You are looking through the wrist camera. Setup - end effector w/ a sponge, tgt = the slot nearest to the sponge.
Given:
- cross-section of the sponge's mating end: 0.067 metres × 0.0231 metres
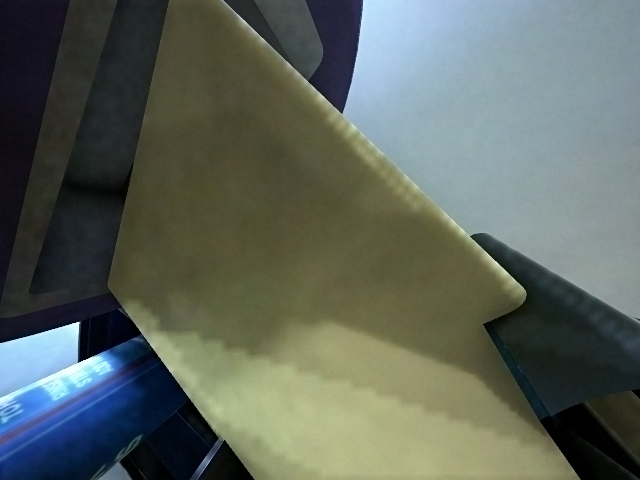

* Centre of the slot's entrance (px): [168, 182]
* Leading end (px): [186, 189]
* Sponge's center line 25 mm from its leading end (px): [252, 266]
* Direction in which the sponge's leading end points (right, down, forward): [-0.68, -0.73, 0.10]
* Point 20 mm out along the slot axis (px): [218, 250]
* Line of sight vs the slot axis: 46 deg

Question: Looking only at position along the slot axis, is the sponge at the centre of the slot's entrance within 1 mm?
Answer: Yes
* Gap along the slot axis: 0.9 mm
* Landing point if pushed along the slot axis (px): [184, 187]
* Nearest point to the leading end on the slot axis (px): [170, 185]

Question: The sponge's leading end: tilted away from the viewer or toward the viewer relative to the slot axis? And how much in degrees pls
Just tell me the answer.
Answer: 2 deg toward

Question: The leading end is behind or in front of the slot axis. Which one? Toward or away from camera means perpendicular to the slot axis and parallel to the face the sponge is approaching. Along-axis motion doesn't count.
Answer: Behind

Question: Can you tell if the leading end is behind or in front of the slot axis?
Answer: Behind

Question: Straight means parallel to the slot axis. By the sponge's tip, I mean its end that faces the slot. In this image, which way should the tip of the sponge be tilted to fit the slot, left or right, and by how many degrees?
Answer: Right, 3 degrees

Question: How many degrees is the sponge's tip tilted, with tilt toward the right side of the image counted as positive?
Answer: -3°

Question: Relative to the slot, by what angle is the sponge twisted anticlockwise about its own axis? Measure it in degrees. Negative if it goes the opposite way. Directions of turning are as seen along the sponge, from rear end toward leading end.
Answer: +8

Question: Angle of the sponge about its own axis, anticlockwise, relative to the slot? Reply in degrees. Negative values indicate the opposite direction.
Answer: +8
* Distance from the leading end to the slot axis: 3.7 mm
